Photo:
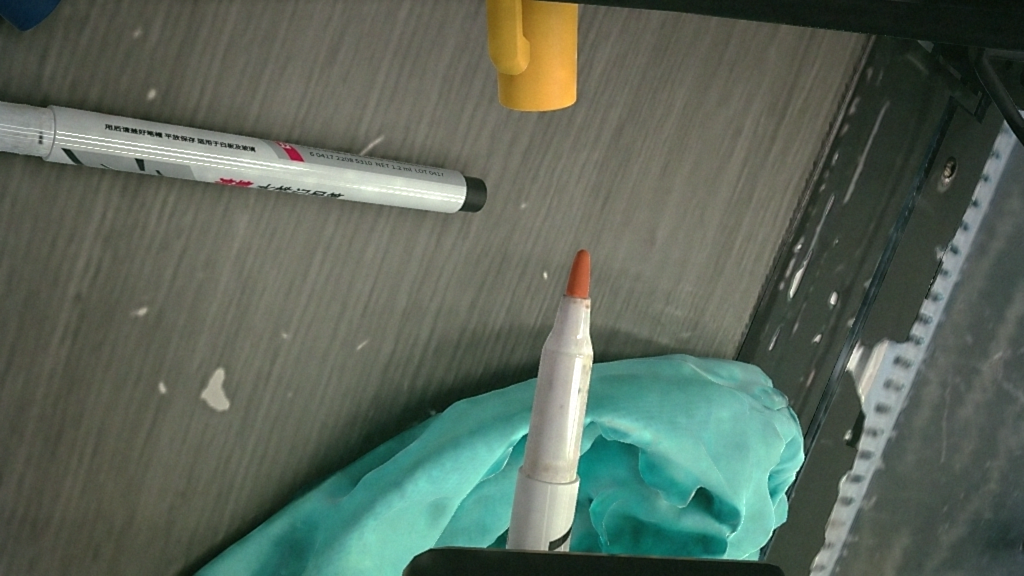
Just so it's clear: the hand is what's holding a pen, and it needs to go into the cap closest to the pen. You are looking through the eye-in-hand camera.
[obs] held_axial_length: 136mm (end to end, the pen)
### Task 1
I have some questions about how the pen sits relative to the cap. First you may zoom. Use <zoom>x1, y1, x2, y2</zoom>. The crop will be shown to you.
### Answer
<zoom>250, 0, 810, 560</zoom>
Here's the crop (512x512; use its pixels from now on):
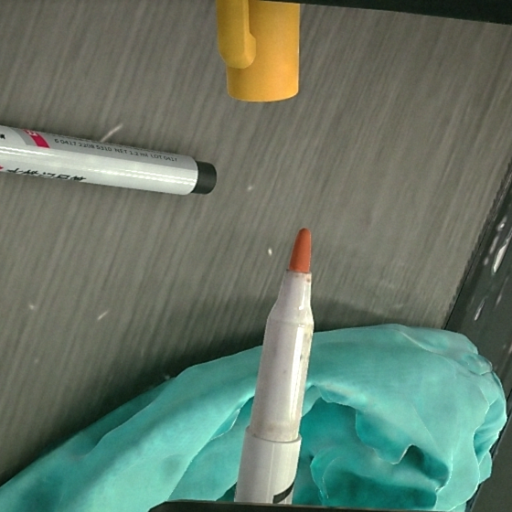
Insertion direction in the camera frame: [-0.03, -0.90, -0.43]
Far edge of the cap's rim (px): [263, 85]
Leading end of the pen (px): [305, 228]
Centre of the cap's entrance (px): [262, 92]
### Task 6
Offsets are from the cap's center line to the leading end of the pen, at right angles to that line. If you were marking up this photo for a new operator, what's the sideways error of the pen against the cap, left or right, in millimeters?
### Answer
Right, 6.6 mm
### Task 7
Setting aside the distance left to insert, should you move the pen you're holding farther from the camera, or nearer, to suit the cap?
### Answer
Nearer
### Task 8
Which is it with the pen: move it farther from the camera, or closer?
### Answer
Move it closer to the camera, 5.0 mm.
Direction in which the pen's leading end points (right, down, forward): [0.14, -0.98, -0.14]
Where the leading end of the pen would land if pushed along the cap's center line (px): [305, 84]
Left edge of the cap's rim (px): [233, 93]
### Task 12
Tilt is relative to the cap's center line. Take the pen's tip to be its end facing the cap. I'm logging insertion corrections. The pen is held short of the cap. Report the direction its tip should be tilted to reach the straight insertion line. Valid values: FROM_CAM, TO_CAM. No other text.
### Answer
TO_CAM
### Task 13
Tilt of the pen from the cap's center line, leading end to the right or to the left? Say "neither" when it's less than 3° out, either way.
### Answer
Right
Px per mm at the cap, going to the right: 6.5
